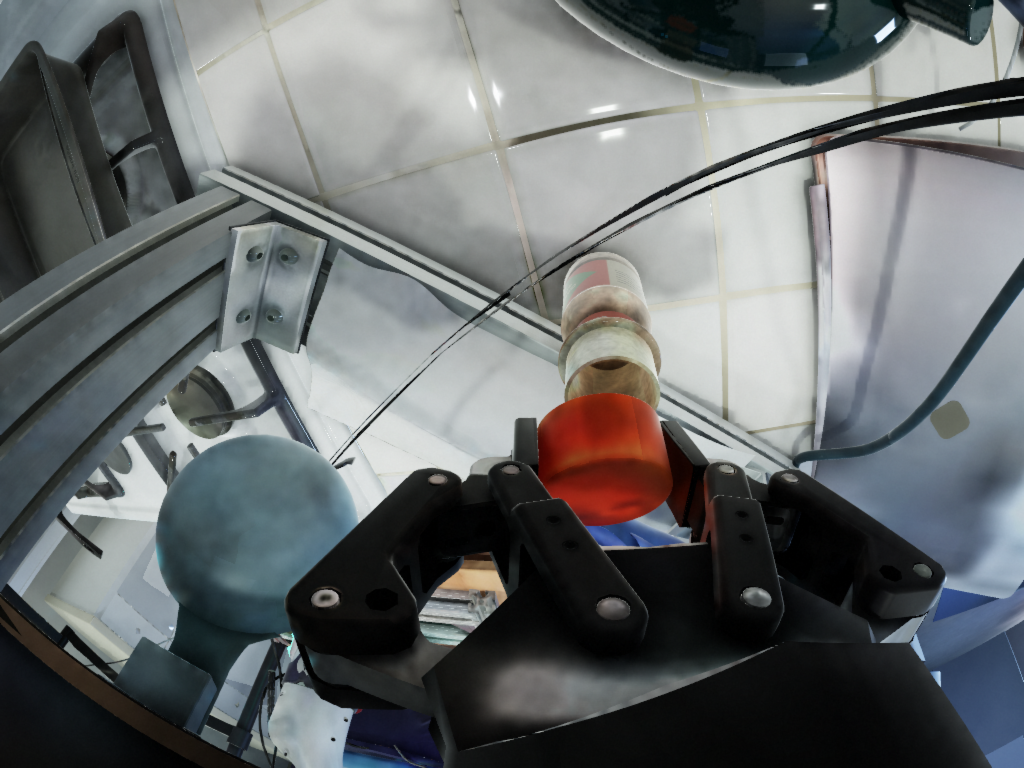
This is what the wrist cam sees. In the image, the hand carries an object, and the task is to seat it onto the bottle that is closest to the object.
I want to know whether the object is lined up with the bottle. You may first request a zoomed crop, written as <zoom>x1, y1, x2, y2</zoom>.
<zoom>440, 200, 720, 480</zoom>
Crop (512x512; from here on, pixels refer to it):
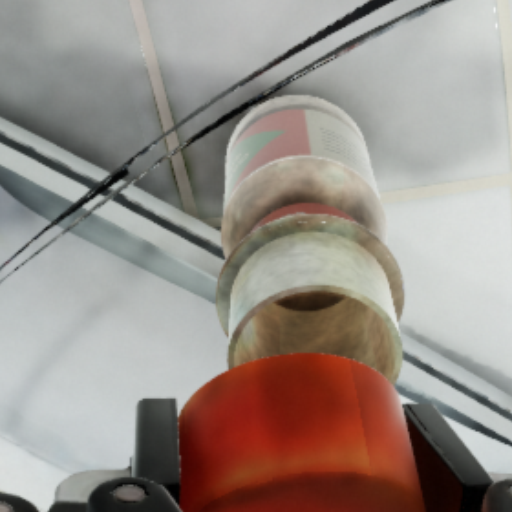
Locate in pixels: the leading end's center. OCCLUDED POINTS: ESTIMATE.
(289, 428)
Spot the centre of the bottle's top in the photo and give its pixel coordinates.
(315, 360)
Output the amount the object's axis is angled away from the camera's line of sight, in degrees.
54
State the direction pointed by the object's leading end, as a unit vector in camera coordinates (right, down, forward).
[0.01, -0.73, 0.68]
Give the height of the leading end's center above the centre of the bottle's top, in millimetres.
27.2
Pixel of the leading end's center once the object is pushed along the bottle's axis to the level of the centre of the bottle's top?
(286, 344)
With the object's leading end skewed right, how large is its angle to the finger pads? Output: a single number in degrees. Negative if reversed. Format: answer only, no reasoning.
-1
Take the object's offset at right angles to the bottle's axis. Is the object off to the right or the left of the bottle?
It's off to the left.
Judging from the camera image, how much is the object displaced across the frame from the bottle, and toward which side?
5.9 mm toward the left
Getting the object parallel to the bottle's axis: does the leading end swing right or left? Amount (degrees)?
5° right
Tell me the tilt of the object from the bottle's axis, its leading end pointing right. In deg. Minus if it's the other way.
-5
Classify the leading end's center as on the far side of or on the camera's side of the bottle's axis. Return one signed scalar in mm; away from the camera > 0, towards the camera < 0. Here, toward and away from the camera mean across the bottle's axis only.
-4.6
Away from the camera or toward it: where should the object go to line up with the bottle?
Away from it
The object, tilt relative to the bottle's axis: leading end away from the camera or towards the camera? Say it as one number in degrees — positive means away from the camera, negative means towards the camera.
-13
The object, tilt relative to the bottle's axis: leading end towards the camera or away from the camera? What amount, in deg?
13° towards
